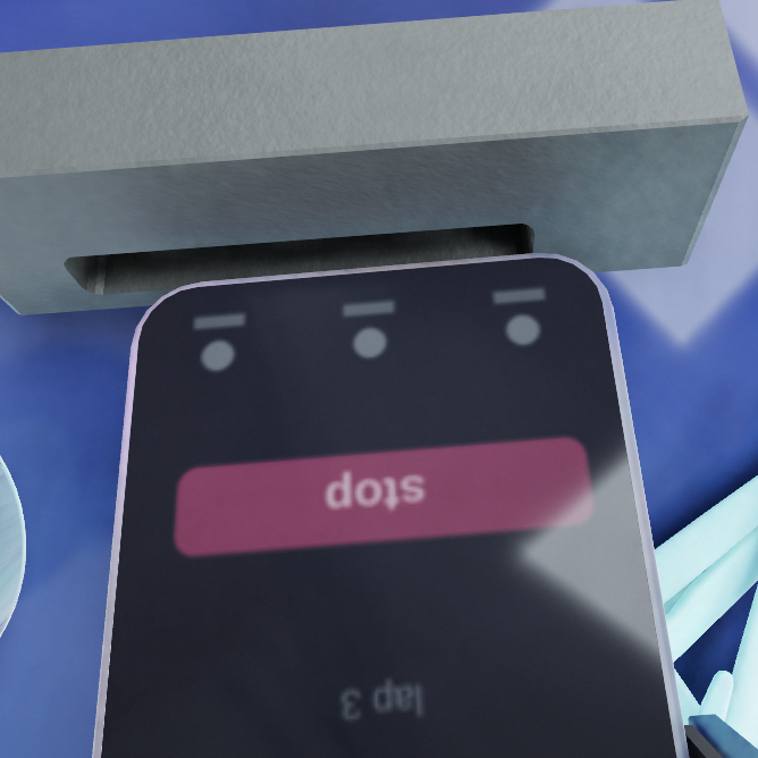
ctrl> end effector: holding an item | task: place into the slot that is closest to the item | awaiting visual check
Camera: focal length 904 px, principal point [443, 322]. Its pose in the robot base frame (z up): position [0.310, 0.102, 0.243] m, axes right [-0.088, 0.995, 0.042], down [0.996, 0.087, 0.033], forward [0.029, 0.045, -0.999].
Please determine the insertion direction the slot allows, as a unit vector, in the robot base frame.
[-0.88, -0.12, -0.46]

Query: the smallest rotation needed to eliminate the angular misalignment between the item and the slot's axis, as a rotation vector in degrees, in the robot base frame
[0, 1, 0]

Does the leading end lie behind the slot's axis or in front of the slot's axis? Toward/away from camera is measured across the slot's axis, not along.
in front

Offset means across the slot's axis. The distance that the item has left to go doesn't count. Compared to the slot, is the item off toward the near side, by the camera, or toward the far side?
Toward the near side, 7 mm.

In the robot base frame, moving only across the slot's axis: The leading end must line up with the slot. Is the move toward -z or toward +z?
-z

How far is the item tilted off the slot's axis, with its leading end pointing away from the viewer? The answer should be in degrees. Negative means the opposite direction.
0.6

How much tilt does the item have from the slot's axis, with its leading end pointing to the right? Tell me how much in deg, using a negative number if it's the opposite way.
-0.2

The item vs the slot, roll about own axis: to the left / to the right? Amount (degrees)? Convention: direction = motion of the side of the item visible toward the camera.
left, 0.8°

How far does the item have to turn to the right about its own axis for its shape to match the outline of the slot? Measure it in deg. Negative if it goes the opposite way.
0.8

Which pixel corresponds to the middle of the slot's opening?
[303, 260]

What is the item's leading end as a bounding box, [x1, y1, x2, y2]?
[172, 248, 567, 302]

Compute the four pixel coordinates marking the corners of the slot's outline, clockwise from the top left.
[56, 258], [535, 222], [532, 262], [88, 295]

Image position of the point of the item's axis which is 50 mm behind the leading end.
[381, 578]

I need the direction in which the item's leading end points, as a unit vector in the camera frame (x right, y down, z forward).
[-0.07, -0.89, 0.44]

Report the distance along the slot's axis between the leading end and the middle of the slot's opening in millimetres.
7 mm

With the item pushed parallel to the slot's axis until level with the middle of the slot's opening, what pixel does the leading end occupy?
[369, 238]

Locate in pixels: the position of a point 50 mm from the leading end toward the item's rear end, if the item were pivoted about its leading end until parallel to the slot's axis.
[380, 579]
